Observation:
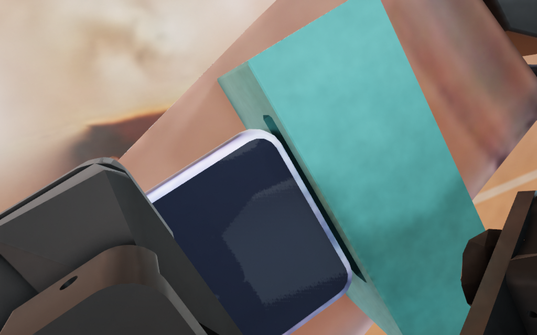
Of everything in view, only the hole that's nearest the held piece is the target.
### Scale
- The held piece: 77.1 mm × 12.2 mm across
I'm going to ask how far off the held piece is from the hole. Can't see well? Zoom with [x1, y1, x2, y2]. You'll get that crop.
[120, 0, 440, 320]
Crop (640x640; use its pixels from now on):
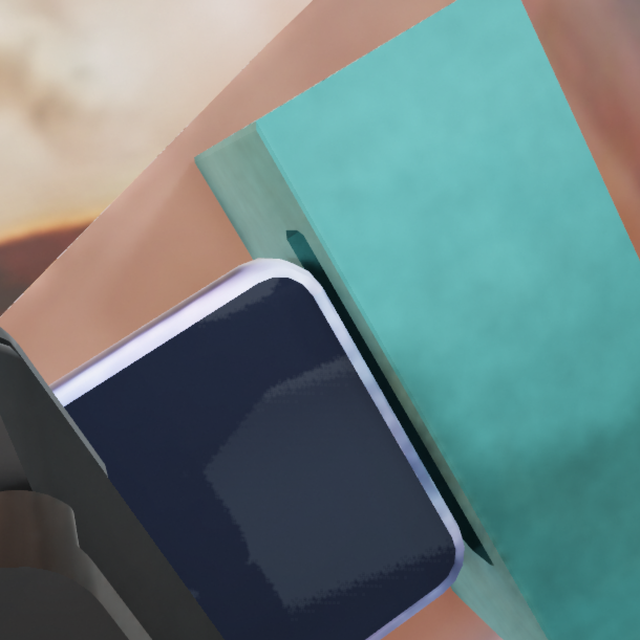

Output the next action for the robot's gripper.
Twist the held piece 2.4 degrees anticlockwise, as seen from its rear end. Then guide it straight in.

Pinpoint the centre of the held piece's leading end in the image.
(387,408)

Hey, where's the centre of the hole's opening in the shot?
(391,403)

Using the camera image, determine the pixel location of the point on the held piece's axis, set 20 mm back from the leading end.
(301,466)

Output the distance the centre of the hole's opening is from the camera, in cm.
15.5 cm

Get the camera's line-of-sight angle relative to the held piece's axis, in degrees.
79.2

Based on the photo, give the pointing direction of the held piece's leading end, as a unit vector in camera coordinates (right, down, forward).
[0.83, -0.54, 0.15]

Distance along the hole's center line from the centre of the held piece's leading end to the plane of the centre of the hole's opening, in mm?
1 mm

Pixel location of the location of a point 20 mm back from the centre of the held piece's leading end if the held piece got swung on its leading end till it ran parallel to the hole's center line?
(302,467)

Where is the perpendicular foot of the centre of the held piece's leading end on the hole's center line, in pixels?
(386,407)

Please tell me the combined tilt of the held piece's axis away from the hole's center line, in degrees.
0.7
